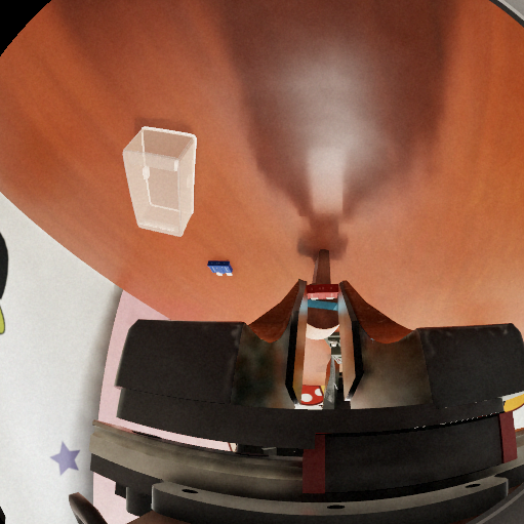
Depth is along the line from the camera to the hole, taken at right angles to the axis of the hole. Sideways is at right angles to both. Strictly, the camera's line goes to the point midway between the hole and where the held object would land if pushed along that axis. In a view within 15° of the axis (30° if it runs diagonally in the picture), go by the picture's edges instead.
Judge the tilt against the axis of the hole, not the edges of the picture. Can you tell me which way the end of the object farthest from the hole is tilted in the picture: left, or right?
Left
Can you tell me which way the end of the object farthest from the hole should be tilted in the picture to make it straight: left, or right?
Right
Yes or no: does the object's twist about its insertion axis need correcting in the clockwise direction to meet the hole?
Yes
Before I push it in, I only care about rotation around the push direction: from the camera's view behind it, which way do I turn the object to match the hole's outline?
Clockwise
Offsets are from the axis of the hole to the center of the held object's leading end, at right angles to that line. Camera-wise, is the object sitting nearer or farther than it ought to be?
farther
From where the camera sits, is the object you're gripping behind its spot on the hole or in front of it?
Behind
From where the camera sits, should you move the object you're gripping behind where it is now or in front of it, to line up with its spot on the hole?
In front
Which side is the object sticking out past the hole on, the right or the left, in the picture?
left
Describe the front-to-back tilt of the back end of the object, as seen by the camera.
Leaning toward the camera
